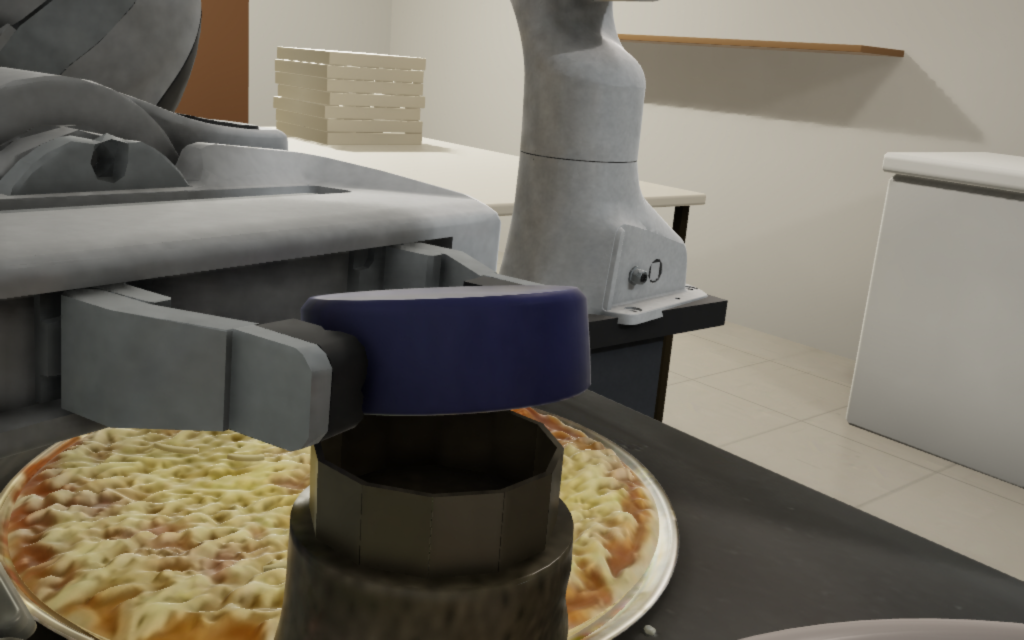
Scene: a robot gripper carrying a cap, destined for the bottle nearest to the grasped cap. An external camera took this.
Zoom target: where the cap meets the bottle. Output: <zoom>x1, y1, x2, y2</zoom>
<zoom>210, 30, 750, 570</zoom>
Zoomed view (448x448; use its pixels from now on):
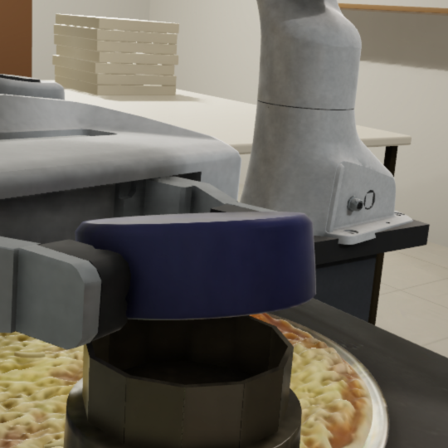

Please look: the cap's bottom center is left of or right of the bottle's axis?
right

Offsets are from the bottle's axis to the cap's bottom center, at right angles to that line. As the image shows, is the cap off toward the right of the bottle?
Yes

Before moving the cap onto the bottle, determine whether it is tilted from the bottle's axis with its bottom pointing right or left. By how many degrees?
right, 6 degrees

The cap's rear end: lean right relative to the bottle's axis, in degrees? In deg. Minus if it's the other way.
-6

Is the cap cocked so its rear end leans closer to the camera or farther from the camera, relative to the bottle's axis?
farther

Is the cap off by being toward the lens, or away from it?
Away from the lens, 1.8 mm.

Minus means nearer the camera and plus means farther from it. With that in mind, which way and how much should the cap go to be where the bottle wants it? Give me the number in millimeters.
-1.8 mm

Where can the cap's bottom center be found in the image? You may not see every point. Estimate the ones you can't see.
x=198, y=299

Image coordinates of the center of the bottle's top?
x=189, y=340

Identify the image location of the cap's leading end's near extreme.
x=194, y=320

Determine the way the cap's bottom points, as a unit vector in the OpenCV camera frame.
[0.03, 1.00, 0.07]

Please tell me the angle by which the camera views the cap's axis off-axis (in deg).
82 degrees

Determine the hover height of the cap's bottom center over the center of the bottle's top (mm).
10.0 mm

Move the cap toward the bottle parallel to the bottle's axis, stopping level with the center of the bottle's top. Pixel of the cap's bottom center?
x=195, y=338

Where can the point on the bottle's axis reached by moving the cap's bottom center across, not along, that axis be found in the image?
x=192, y=302
